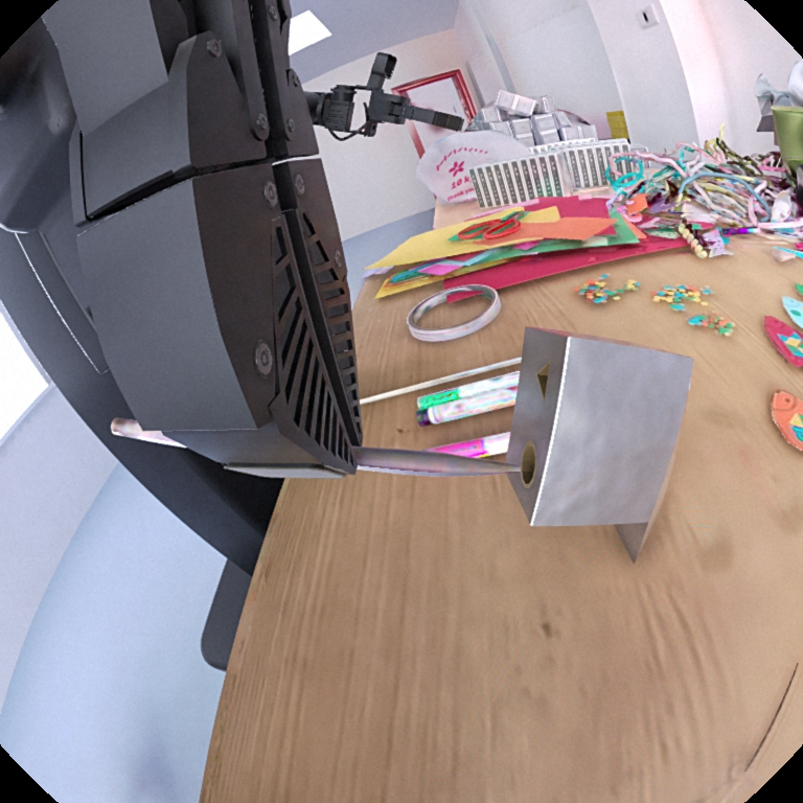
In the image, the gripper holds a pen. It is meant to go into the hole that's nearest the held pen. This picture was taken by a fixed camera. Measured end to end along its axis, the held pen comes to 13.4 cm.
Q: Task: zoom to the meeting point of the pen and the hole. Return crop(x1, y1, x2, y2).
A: crop(370, 400, 540, 570)
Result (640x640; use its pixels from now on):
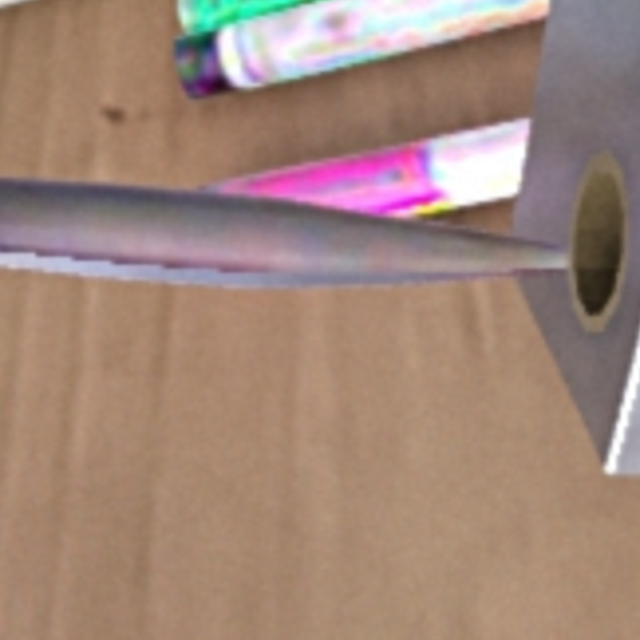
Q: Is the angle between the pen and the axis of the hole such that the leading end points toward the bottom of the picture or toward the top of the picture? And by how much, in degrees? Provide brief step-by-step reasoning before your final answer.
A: Leading end at (564, 258)
30 mm back along its center line: (163, 234)
If it were straight, that would be at (163, 234)
The difference has a component of 0.4 px toward the top of the picture
At about 13.8 px/mm, that's 0.4 / 13.8 = 0.0 mm
Its tail end leans asin(0.0 / 30) = 0° that way
Final answer: 0 degrees
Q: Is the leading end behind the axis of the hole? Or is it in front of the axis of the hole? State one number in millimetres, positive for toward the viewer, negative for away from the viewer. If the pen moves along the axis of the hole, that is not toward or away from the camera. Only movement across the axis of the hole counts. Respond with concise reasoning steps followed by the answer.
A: Leading end at (564, 258), hole at (597, 241)
Gap along the axis ≈ 4.1 mm
Pushed straight in, it lands at (615, 261)
Its miss has a component of 19.3 px toward the viewer
Scale that way ≈ 4.29 px/mm
Offset = 19.3 / 4.29 = 4.5 mm
Final answer: 4.5
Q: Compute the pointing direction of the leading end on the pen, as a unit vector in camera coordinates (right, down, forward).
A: [1.00, 0.08, -0.03]
